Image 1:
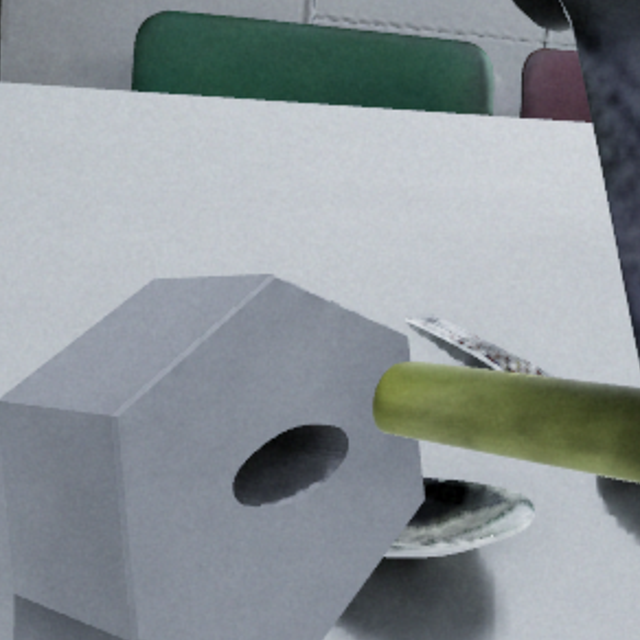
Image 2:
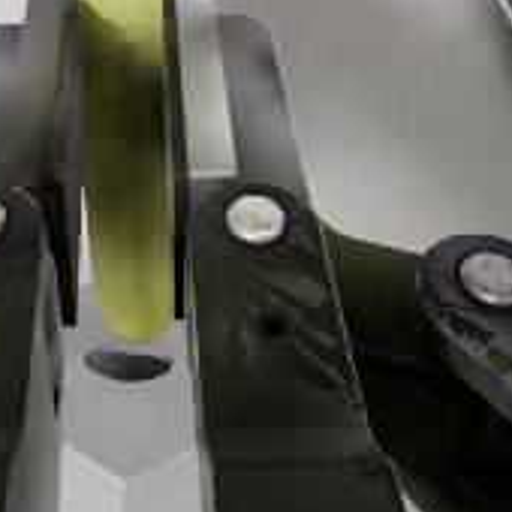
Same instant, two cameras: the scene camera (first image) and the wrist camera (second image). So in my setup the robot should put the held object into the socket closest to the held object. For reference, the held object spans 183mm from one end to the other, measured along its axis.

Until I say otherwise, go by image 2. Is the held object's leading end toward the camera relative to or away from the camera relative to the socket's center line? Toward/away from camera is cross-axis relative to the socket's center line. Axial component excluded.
toward

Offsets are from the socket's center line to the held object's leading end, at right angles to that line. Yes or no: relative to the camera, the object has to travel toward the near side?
No

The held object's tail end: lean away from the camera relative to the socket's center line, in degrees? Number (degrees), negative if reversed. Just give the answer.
5

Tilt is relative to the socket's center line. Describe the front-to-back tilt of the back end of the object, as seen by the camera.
Leaning away from the camera

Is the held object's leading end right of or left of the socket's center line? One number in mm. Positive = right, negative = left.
1

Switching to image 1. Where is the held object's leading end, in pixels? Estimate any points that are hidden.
(398, 395)

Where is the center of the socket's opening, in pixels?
(294, 464)

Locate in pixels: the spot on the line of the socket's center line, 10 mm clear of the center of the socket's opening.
(349, 473)

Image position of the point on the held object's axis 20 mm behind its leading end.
(559, 419)

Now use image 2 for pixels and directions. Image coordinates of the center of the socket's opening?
(128, 361)

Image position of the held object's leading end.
(137, 325)

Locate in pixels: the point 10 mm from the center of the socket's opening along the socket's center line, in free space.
(131, 321)

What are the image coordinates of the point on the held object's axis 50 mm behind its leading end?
(123, 42)

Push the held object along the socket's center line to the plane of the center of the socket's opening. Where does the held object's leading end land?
(131, 409)

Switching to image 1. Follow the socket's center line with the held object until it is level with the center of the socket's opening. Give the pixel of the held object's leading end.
(280, 386)

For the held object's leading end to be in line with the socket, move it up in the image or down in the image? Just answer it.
down

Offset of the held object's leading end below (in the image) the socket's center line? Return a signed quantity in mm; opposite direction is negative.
-8
